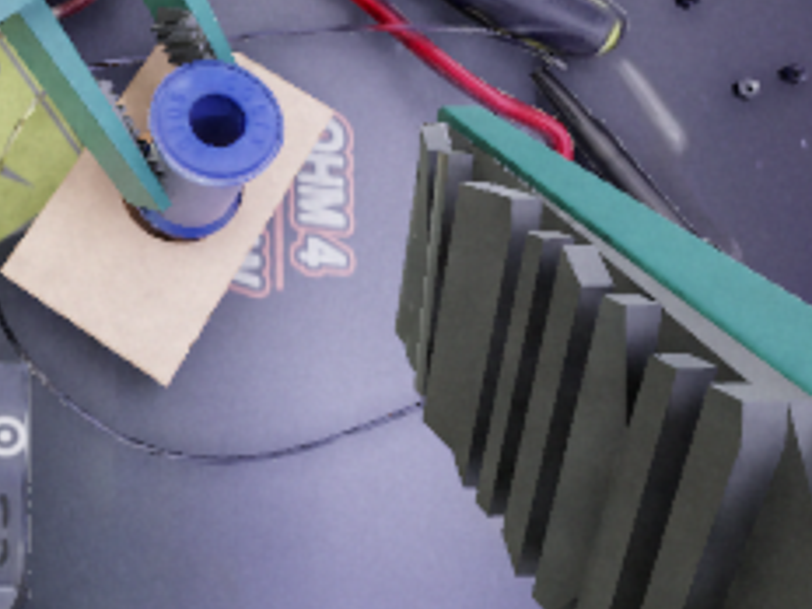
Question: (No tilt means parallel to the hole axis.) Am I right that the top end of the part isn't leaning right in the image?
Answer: No

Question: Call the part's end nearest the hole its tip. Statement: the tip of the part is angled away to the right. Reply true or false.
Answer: false

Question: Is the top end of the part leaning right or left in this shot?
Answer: Right.

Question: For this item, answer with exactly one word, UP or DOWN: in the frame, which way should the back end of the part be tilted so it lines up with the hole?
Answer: DOWN

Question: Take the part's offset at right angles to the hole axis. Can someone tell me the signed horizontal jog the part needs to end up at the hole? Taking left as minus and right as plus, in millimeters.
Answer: -2.0 mm
